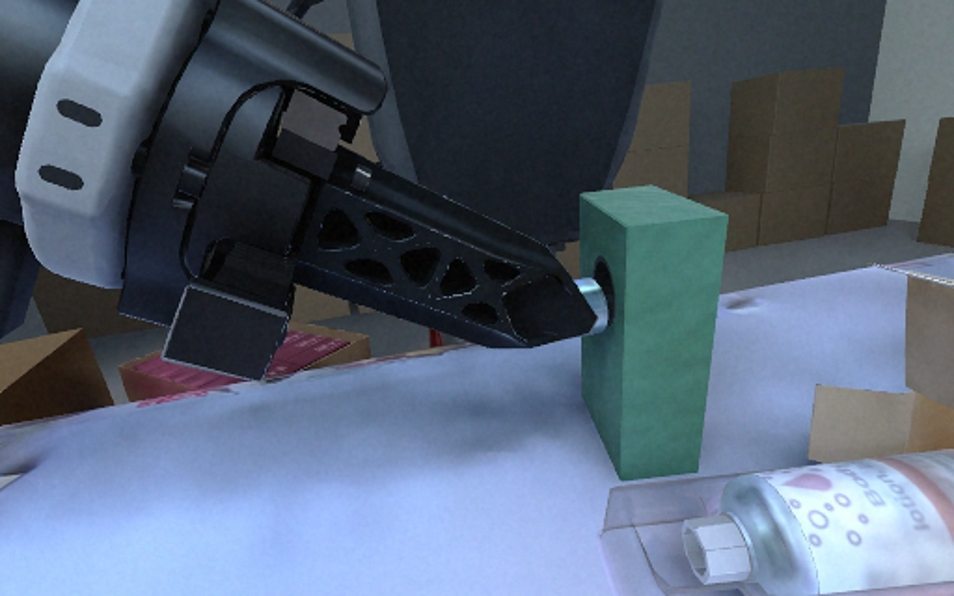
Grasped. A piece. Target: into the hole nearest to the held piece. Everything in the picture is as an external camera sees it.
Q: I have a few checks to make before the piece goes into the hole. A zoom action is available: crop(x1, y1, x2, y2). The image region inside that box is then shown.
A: crop(490, 170, 680, 360)
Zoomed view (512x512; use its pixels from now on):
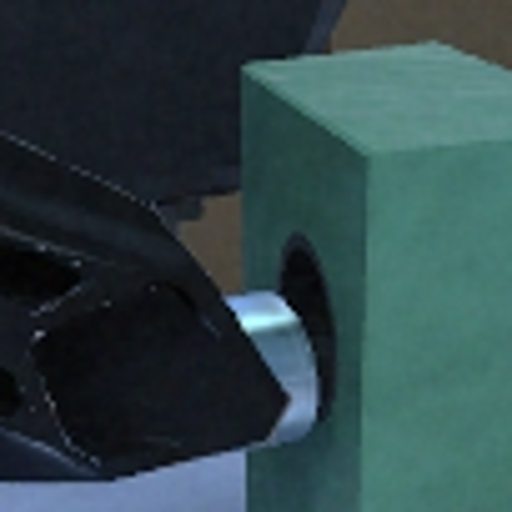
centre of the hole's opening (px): (305, 327)
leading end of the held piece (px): (278, 365)
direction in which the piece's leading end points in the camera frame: [0.95, -0.19, 0.25]
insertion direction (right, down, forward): [0.99, -0.12, 0.01]
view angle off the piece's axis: 62 degrees
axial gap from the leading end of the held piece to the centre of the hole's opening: 4 mm
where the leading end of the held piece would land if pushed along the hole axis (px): (315, 361)
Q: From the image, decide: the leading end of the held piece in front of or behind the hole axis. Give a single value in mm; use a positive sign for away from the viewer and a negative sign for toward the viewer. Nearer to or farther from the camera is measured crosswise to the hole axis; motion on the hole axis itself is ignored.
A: -2
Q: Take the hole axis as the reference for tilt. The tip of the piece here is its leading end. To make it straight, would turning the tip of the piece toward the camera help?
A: Yes
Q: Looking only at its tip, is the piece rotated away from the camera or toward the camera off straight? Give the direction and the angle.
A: Away from the camera, 14°
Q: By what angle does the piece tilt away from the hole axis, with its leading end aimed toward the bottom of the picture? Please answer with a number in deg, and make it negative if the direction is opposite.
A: -5
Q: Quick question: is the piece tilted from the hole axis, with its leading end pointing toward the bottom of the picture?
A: no
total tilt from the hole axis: 14 degrees
